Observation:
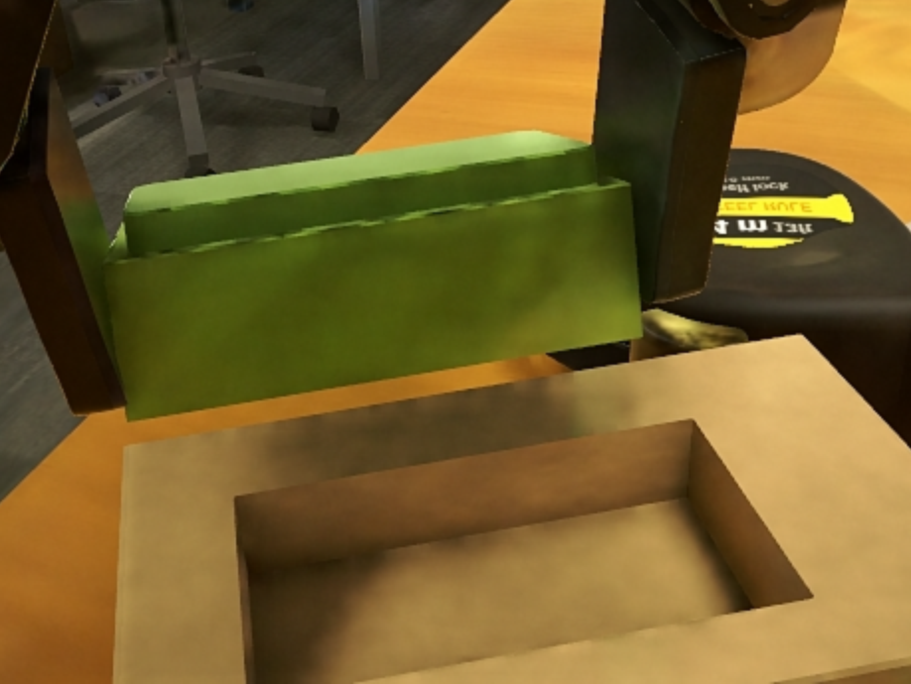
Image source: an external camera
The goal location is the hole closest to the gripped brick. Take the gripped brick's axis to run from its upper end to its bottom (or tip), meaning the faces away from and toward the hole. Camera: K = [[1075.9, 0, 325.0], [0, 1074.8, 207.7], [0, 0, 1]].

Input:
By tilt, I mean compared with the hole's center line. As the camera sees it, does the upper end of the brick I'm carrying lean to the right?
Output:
No
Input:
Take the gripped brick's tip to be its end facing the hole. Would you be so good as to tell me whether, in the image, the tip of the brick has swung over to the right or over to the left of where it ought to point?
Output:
It has swung 3.1° over to the right.
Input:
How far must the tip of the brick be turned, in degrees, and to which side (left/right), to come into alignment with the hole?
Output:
3.1 degrees, left
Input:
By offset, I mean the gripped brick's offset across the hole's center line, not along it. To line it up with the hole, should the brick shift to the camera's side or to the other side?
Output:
the camera's side
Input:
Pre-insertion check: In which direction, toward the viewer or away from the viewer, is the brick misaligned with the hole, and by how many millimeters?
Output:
Away from the viewer, 21 mm
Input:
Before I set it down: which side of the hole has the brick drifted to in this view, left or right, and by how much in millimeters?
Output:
Left, 14 millimeters
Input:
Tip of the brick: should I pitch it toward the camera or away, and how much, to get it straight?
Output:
Away, 18.3°
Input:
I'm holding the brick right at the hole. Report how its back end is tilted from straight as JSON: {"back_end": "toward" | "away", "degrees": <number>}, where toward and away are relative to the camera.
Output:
{"back_end": "away", "degrees": 18.3}
